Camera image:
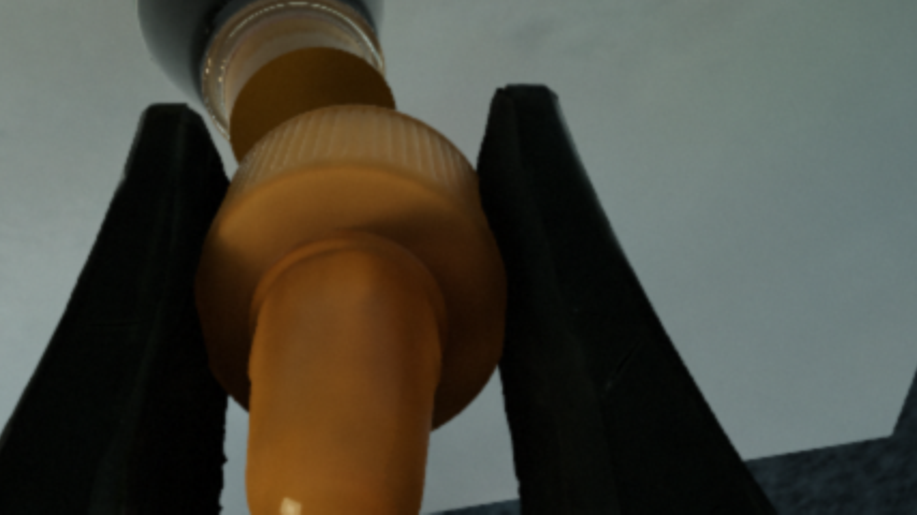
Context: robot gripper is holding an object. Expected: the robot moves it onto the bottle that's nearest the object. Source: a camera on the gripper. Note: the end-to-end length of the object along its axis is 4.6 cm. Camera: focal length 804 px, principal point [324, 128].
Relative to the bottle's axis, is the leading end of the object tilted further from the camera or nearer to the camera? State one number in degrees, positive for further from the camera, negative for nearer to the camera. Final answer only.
14
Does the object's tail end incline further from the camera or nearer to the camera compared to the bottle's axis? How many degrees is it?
Nearer, 14 degrees
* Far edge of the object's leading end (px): [396, 347]
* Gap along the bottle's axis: 0.0298 m
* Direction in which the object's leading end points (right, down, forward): [0.07, -0.27, 0.96]
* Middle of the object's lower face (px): [355, 233]
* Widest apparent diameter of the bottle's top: 170 px
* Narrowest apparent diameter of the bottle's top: 151 px
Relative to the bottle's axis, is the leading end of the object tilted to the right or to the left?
Right
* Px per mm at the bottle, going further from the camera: 6.0
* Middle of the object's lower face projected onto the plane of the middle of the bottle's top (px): [312, 126]
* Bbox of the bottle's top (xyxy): [228, 46, 397, 202]
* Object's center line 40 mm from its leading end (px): [335, 469]
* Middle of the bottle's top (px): [314, 127]
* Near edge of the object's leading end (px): [311, 109]
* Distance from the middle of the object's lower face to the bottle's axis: 0.0004 m
